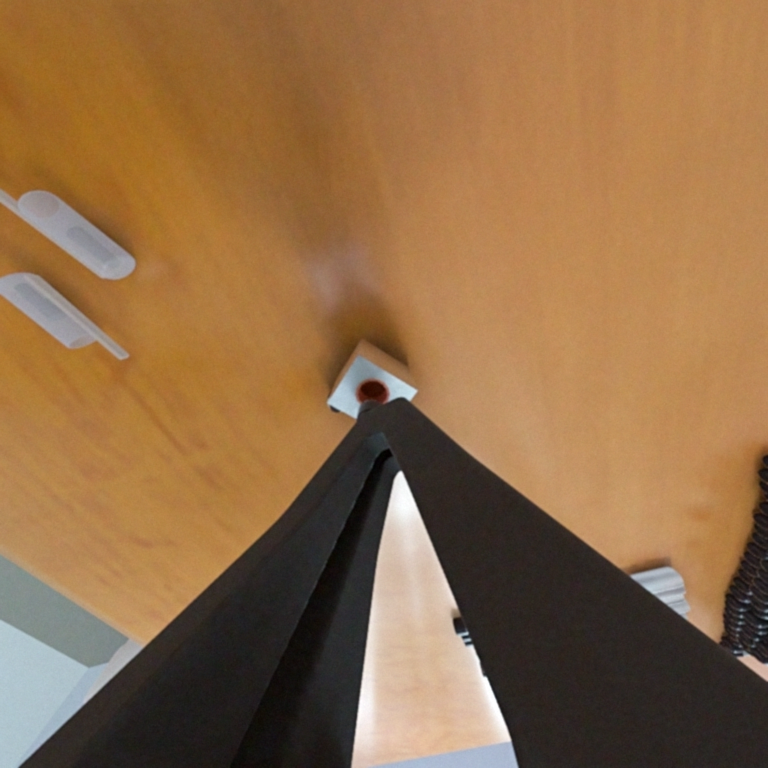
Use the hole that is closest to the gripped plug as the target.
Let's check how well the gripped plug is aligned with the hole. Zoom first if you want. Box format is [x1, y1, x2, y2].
[330, 350, 430, 450]
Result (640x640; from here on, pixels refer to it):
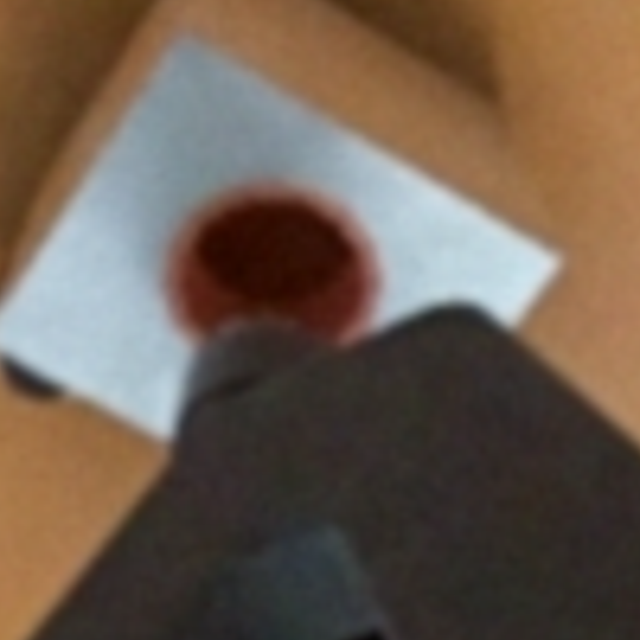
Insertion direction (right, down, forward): [-0.03, -0.38, 0.92]
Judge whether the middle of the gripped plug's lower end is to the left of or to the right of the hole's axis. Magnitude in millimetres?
0 mm
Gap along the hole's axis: 3 mm
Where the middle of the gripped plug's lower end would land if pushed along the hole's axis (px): [269, 353]
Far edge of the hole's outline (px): [270, 368]
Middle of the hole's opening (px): [272, 284]
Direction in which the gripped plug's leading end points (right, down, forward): [0.00, -0.51, 0.86]
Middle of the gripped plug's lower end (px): [268, 383]
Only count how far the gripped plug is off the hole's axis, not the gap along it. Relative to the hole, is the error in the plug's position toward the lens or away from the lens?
Away from the lens
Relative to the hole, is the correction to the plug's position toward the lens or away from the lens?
Toward the lens
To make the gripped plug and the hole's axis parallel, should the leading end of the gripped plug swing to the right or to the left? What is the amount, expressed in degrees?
1° left
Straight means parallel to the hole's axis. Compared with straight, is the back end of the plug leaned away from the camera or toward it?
Away from the camera
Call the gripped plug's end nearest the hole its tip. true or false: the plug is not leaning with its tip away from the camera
true
